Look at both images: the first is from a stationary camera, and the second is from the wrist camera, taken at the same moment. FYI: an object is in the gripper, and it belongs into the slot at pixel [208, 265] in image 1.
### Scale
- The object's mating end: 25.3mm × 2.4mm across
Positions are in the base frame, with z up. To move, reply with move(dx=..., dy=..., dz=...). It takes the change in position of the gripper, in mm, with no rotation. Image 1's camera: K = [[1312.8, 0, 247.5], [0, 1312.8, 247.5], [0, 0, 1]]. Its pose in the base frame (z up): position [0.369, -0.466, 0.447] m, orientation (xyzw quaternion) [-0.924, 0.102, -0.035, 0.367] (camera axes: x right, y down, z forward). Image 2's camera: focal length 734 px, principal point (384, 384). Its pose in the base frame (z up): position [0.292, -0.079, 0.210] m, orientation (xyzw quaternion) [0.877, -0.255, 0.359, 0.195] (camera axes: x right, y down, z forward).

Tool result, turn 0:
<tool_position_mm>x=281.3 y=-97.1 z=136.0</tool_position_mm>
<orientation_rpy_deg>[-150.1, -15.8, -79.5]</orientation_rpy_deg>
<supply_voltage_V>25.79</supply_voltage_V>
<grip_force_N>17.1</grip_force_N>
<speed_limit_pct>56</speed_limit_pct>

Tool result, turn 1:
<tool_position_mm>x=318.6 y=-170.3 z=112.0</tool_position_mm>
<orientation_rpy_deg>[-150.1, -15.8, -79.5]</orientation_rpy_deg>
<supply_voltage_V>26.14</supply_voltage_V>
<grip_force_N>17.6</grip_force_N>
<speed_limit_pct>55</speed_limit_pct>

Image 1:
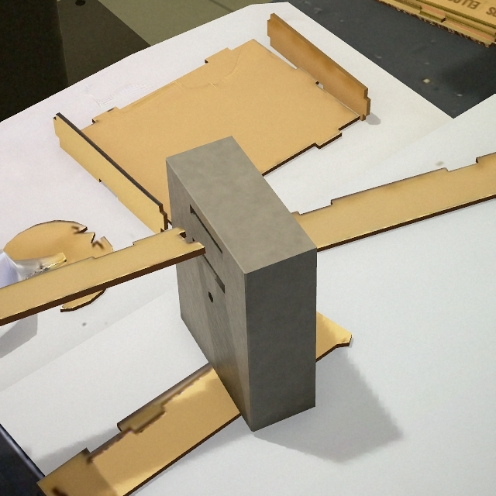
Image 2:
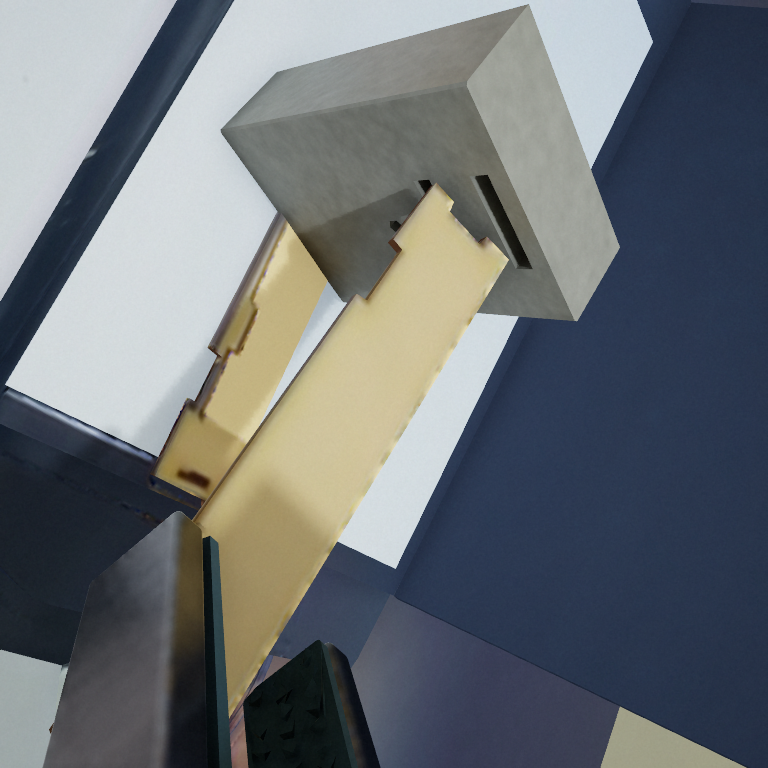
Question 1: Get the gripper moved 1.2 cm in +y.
move(dx=0.0, dy=12.0, dz=0.0)
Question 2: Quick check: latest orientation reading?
[-150.1, -15.8, -79.5]
